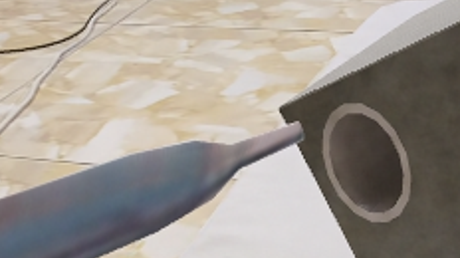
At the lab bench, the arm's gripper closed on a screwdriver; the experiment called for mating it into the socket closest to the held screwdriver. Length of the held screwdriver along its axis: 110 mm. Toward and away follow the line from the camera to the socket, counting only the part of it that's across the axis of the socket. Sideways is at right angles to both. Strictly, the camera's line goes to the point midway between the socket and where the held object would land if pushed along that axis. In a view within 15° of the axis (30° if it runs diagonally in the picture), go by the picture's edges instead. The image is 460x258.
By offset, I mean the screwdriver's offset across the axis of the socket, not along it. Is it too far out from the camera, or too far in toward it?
Too far out from the camera, 3.4 mm.
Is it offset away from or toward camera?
Away
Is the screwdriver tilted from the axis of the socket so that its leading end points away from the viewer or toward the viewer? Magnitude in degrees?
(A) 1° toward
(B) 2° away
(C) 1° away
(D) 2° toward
D
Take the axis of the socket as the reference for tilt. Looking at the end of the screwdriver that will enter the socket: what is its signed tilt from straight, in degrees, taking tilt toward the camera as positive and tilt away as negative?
2°
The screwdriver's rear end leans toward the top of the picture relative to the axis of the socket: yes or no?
Yes
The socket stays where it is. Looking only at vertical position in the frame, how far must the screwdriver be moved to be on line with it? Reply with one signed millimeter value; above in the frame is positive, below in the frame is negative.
-9.6 mm
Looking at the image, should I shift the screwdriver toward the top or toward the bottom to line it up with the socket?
Shift it toward the bottom of the image.
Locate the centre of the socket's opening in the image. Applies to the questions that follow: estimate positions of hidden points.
[365, 164]
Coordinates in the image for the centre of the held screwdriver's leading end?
[300, 131]
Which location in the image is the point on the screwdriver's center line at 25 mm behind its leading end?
[181, 176]
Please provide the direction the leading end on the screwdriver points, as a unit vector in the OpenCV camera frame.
[0.68, -0.32, 0.66]
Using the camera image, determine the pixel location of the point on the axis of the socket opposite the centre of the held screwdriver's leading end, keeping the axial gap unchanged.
[358, 170]
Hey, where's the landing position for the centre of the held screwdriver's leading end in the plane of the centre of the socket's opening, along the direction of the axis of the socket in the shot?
[308, 125]
